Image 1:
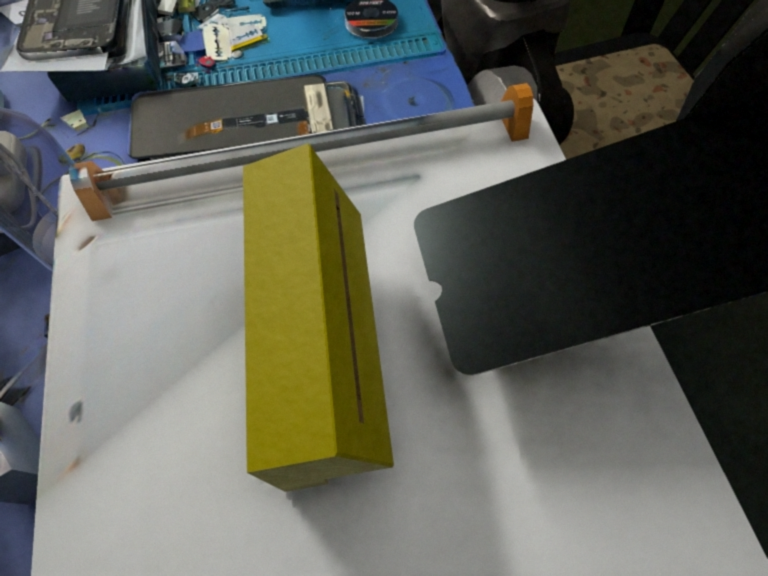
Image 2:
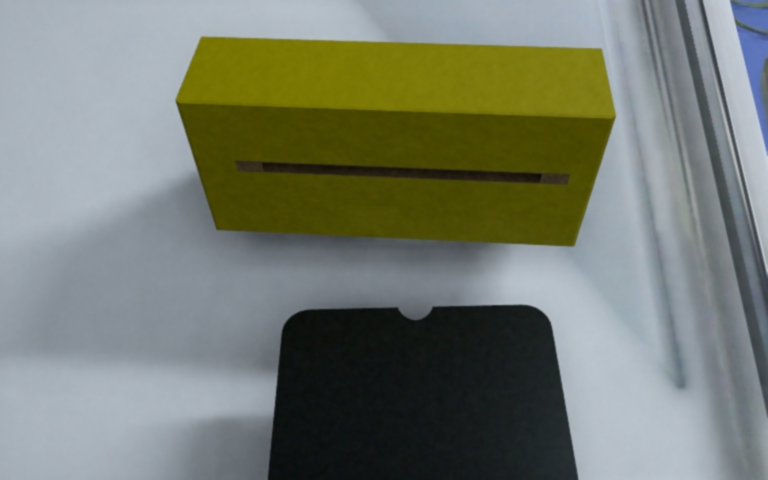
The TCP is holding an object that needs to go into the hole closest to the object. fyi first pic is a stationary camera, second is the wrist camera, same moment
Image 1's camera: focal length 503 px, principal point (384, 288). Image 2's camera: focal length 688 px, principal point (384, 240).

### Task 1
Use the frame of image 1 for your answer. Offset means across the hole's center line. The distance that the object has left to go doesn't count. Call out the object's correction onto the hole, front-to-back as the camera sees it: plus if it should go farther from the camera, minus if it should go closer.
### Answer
-27 mm
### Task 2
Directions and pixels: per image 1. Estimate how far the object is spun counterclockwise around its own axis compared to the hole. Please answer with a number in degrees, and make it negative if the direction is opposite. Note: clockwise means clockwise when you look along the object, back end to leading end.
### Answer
1
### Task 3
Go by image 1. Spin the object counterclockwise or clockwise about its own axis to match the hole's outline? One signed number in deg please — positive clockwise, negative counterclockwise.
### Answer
1
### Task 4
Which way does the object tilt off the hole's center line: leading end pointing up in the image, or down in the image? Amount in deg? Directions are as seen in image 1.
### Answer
Down, 3 deg
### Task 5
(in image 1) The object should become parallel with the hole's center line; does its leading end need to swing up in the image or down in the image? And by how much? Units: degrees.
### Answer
Up, 3 deg
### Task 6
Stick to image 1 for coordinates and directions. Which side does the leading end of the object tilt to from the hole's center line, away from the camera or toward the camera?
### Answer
Toward
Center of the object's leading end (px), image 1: (431, 291)
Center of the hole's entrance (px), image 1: (347, 294)
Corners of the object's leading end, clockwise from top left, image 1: (411, 220), (412, 221), (455, 372), (454, 372)
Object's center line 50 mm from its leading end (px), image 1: (558, 250)
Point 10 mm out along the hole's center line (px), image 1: (374, 287)
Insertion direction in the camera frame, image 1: [-0.94, 0.25, 0.24]
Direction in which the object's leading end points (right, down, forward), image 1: [-0.94, 0.31, 0.17]
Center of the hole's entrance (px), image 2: (400, 172)
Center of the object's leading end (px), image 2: (415, 308)
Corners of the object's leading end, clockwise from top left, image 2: (294, 309), (537, 303), (536, 306), (295, 312)
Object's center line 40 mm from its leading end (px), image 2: (420, 450)
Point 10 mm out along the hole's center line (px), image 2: (398, 200)
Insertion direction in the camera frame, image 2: [0.07, -0.77, 0.63]
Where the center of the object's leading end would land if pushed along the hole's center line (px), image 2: (418, 238)
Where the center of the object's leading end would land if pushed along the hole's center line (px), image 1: (372, 306)
